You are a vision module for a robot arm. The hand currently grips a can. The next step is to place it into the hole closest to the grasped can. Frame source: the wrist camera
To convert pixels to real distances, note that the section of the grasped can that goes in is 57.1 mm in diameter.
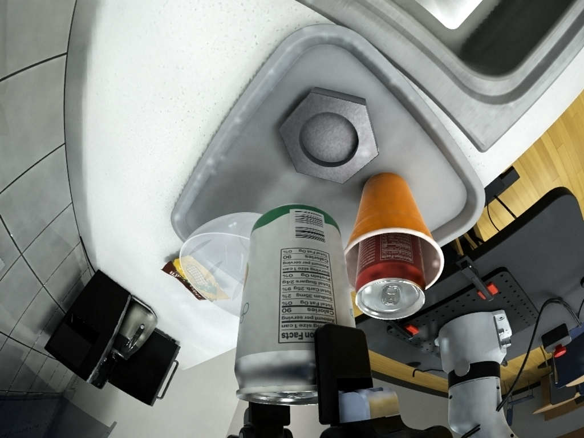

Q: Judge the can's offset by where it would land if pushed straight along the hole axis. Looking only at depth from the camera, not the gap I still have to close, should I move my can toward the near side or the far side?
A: Toward the near side.

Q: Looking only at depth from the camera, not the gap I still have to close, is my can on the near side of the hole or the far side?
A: It's on the far side.

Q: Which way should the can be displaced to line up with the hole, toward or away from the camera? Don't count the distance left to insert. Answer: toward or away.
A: toward

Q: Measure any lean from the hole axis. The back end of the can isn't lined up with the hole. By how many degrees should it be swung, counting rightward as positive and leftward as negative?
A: -14°

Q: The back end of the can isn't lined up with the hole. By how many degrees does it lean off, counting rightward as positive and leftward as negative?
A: +14°

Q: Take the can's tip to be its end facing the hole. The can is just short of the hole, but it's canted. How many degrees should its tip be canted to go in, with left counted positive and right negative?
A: -14°

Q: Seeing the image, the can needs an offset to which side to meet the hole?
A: The right

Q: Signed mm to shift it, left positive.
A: -2.2 mm
